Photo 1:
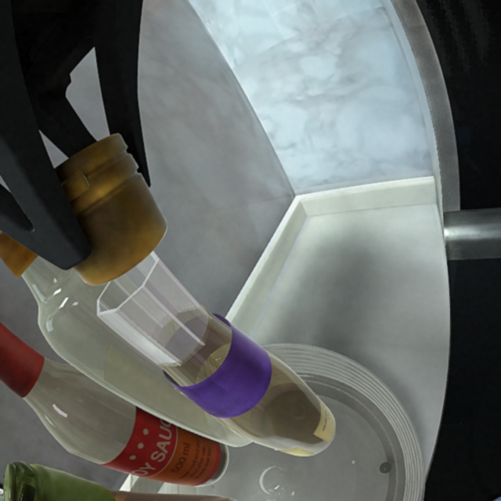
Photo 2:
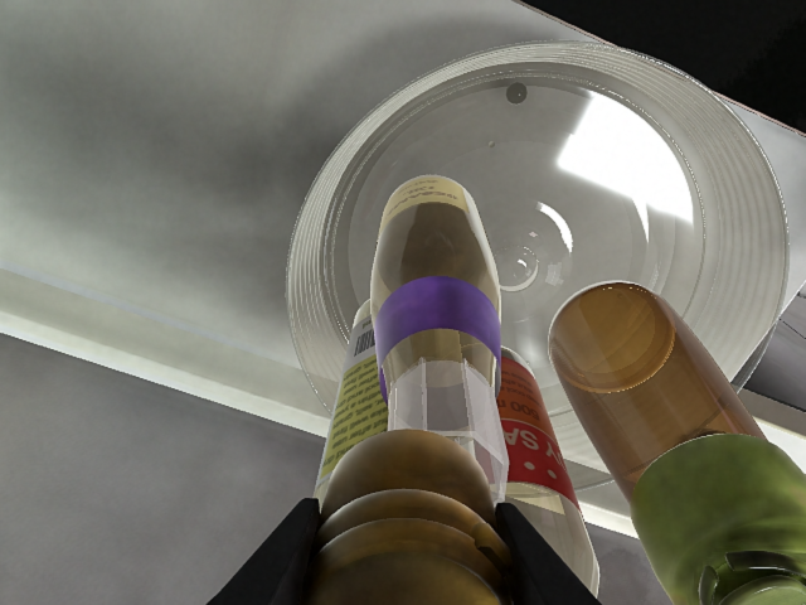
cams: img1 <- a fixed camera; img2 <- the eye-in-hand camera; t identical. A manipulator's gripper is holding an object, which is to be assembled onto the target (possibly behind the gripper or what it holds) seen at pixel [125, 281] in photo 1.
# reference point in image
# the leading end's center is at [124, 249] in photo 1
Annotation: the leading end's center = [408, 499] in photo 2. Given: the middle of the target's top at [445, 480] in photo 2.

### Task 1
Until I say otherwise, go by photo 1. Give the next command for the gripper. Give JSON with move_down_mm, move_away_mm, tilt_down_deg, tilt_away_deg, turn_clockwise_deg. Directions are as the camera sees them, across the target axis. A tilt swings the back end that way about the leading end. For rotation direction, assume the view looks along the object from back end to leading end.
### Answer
{"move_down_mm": 6.7, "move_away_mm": -4.3, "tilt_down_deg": 5, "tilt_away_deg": 6, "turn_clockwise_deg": 0}

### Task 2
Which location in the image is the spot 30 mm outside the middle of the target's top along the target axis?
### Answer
[63, 207]

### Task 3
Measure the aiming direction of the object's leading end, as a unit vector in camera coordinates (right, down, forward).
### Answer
[0.32, 0.77, 0.56]

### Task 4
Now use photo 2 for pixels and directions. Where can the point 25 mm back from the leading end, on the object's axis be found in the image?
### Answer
[405, 594]

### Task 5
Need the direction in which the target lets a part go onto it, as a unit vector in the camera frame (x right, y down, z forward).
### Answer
[0.03, -0.42, 0.91]

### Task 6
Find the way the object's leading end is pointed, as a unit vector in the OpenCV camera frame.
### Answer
[0.03, -0.29, 0.96]

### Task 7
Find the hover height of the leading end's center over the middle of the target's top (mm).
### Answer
6.7 mm

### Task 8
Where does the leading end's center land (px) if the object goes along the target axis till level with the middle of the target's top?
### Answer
[409, 477]

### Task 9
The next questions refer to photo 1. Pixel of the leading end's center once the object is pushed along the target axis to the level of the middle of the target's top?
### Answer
[136, 264]

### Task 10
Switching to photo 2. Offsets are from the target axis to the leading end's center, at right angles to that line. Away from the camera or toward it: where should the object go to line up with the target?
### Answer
Away from it

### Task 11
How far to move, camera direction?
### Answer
1.0 mm away from the camera.

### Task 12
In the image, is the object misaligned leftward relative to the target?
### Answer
Yes

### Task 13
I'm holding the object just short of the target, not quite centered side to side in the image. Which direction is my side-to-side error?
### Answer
Leftward.
